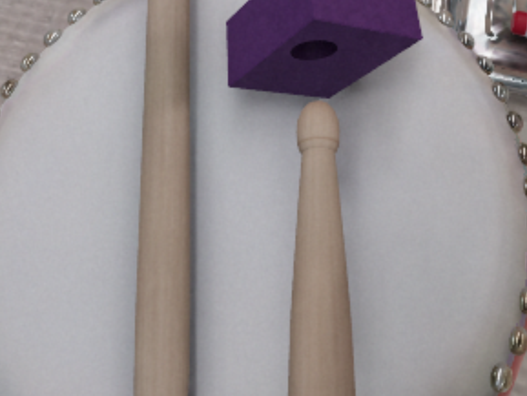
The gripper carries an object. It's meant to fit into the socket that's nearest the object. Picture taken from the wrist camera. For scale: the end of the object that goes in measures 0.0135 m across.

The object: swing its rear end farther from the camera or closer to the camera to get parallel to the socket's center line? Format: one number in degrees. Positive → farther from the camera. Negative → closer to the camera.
4
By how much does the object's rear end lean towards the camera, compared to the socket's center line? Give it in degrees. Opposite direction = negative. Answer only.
4
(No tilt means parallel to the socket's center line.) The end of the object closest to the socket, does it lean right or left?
It leans right.
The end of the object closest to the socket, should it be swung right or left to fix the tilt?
It should be swung left.
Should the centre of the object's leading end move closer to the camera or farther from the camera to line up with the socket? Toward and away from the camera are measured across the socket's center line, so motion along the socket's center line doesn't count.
Closer
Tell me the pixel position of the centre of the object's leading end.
(317, 102)
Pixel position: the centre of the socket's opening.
(313, 50)
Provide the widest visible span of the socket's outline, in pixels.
47
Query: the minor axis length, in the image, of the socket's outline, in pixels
19
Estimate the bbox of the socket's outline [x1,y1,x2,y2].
[290, 40, 337, 60]
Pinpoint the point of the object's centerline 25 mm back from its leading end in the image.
(318, 181)
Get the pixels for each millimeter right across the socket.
3.0
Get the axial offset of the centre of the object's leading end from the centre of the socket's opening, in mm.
16.7
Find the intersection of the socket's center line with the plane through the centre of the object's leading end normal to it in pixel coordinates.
(319, 99)
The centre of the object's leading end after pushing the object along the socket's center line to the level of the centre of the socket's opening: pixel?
(312, 53)
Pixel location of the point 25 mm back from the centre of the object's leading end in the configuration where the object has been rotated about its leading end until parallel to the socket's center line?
(326, 182)
